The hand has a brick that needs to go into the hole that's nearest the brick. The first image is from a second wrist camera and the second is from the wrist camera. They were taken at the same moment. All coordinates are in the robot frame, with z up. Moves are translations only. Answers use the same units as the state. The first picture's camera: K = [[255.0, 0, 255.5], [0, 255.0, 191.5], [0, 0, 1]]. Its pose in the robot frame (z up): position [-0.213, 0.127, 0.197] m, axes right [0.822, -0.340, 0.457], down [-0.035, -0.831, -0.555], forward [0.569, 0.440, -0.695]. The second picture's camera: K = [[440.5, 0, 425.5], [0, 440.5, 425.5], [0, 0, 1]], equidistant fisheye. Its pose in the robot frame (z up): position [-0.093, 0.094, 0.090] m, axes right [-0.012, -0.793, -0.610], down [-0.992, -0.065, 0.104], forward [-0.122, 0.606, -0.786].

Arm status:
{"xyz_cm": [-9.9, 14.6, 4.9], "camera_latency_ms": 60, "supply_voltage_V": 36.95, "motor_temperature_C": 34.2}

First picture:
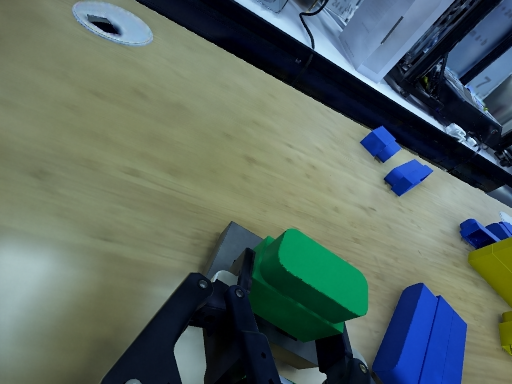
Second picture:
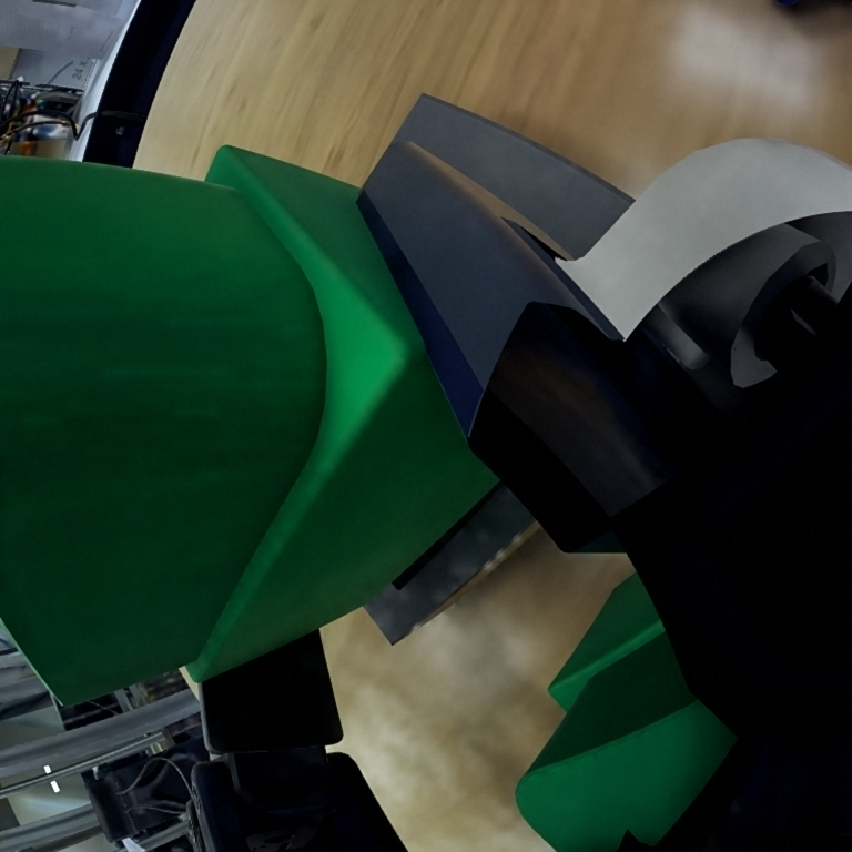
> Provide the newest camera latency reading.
60 ms
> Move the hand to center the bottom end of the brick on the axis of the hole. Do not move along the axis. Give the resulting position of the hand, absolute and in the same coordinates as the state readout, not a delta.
[-9.9, 14.8, 4.9]
